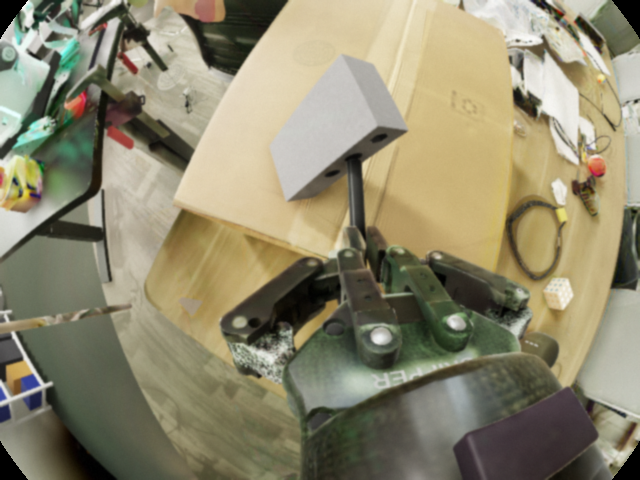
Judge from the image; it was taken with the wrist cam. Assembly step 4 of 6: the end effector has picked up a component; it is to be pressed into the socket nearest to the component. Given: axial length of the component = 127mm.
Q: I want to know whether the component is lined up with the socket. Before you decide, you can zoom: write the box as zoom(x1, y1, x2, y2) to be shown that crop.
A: zoom(310, 120, 410, 220)
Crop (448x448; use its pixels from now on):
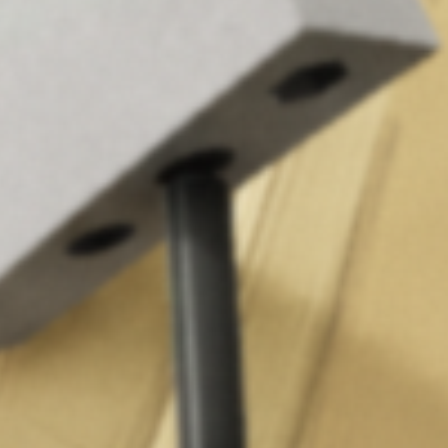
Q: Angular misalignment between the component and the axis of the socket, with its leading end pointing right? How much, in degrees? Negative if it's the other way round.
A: 16
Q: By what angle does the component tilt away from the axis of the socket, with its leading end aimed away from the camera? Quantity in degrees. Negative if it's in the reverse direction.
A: -1
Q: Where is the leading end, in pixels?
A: (197, 179)
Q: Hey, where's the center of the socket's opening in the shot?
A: (194, 168)
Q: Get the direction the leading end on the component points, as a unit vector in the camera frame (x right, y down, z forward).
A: [-0.04, -1.00, 0.00]
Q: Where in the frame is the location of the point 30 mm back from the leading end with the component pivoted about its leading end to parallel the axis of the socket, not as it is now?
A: (264, 358)
